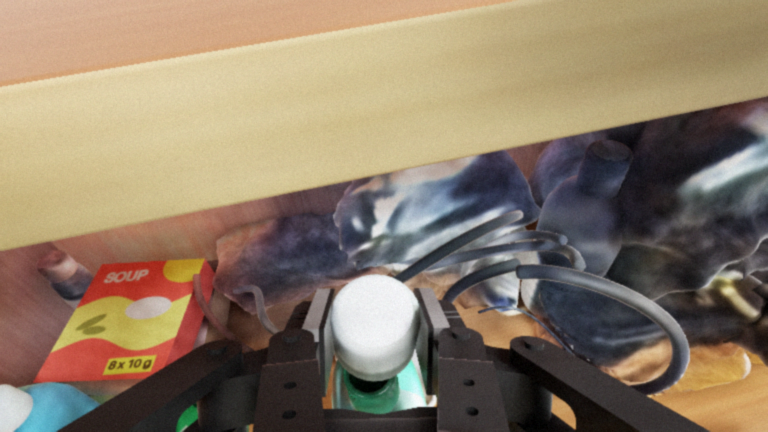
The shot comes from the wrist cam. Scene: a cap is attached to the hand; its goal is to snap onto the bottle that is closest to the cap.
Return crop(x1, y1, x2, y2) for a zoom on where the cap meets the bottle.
crop(290, 270, 440, 420)
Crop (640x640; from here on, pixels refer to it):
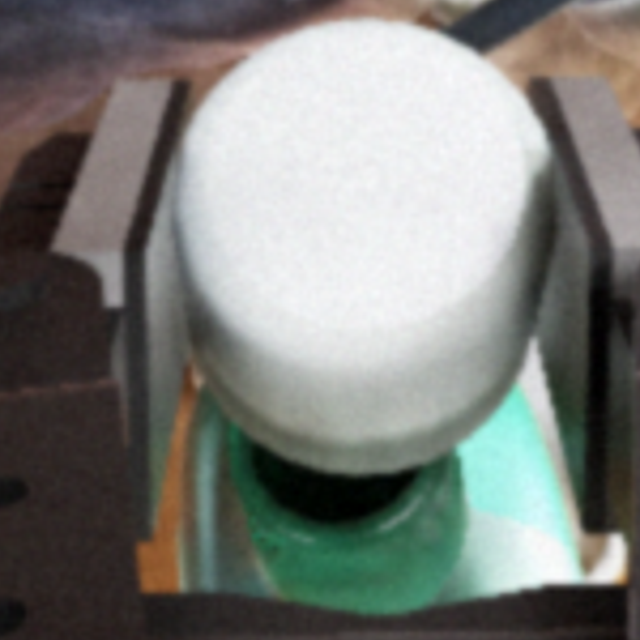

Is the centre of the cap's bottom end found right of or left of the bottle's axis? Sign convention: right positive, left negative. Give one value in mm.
5

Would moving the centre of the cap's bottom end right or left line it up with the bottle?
Left

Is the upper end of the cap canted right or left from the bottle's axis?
Right

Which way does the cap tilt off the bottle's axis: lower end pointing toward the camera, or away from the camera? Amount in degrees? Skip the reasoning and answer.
7° away

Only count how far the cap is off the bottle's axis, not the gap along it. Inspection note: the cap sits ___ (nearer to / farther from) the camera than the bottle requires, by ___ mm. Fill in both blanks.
Farther from, 1 mm

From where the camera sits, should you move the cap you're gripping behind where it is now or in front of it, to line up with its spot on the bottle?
In front
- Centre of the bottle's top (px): (338, 429)
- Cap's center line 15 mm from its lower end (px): (364, 222)
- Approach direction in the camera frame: [0.08, 0.70, 0.71]
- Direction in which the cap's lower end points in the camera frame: [-0.03, 0.63, 0.77]
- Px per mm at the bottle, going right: 10.3
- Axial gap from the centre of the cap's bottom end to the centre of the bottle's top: 23 mm
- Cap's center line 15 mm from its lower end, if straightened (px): (343, 207)
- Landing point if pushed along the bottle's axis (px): (384, 408)
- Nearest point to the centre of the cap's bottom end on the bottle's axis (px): (311, 317)
